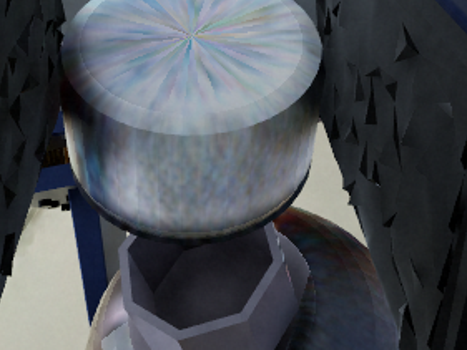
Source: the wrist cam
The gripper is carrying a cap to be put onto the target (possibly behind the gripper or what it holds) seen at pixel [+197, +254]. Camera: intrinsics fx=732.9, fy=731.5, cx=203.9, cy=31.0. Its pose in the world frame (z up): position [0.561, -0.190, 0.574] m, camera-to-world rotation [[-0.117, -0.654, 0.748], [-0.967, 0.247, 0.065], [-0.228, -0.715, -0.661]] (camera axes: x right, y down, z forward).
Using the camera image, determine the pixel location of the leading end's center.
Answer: (191, 143)
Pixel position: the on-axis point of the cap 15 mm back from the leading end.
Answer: (190, 57)
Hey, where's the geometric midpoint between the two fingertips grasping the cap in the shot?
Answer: (190, 1)
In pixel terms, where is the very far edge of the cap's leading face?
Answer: (157, 67)
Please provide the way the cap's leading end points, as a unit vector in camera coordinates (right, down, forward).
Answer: [0.00, 0.78, 0.62]
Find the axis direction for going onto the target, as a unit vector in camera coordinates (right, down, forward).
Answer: [0.23, 0.72, 0.66]
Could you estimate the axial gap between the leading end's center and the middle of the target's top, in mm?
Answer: 24 mm
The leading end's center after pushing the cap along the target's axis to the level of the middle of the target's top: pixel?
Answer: (228, 238)
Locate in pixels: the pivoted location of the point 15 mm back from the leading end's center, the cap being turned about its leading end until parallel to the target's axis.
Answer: (161, 66)
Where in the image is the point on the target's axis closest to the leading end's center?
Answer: (154, 161)
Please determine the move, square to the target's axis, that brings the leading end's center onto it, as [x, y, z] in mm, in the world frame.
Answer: [-1.5, 5.1, 0.0]
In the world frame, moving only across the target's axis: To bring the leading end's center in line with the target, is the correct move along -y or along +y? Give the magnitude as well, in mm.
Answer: +y, 5 mm
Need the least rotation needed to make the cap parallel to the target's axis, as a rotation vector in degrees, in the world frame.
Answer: [-14, -3, 0]
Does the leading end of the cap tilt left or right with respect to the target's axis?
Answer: left
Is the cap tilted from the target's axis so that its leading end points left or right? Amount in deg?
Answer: left, 14°
